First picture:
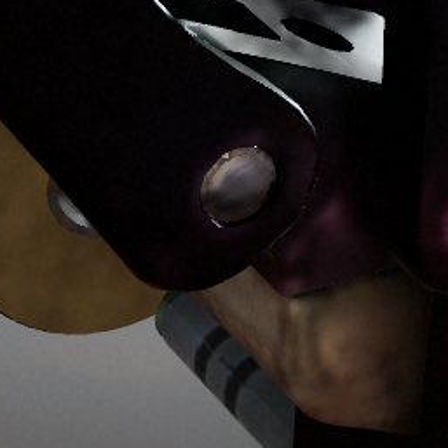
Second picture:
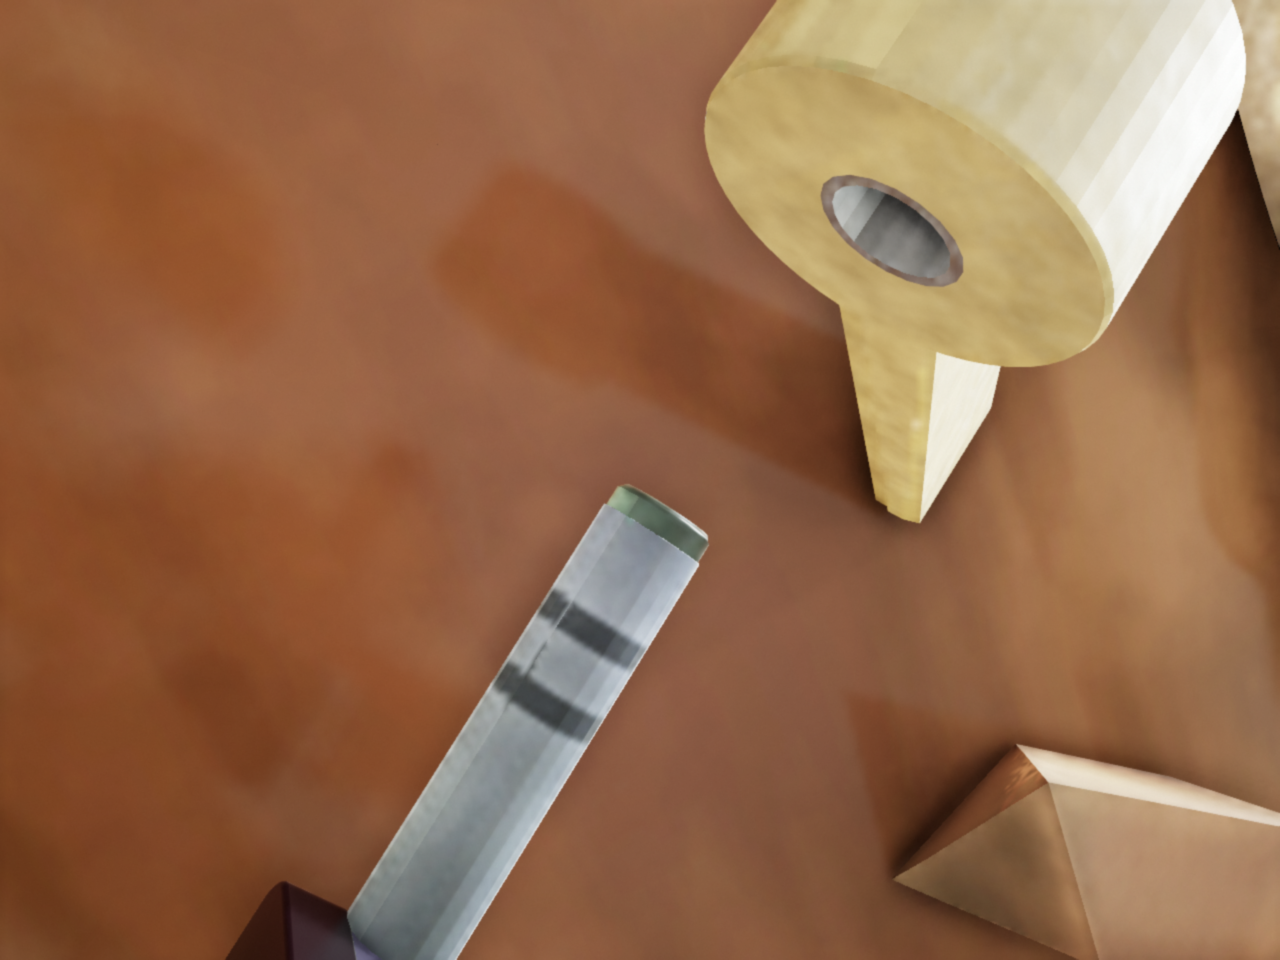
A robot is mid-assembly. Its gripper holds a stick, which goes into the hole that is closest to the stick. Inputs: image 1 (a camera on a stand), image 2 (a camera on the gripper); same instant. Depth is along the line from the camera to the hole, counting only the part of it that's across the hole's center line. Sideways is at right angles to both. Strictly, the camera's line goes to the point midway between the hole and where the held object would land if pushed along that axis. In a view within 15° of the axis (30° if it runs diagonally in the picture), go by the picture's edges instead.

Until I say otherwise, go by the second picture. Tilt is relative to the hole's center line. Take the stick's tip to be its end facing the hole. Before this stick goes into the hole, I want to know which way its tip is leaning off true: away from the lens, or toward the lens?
Toward the lens
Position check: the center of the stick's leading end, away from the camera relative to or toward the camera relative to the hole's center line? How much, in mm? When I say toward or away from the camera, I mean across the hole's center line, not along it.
0 mm
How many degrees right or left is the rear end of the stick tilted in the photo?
2° right.
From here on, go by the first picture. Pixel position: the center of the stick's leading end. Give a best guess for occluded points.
(190, 308)
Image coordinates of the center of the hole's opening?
(105, 184)
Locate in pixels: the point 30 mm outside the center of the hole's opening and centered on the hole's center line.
(230, 314)
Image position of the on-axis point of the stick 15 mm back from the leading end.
(268, 389)
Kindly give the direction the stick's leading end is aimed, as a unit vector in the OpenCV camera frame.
[-0.42, -0.43, 0.80]
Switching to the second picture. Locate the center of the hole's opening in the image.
(889, 233)
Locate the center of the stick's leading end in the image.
(667, 509)
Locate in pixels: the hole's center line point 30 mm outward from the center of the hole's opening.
(667, 570)
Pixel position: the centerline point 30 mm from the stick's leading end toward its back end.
(431, 887)
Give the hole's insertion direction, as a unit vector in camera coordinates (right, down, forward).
[0.55, -0.82, 0.17]
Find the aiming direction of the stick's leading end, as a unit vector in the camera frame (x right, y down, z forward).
[0.53, -0.84, 0.09]
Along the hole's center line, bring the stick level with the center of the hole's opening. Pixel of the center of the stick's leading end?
(864, 213)
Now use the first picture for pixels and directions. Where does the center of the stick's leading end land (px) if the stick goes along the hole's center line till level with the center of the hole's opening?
(83, 193)
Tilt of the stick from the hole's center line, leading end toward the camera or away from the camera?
Toward
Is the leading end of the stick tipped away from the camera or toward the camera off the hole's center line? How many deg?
Toward, 5°
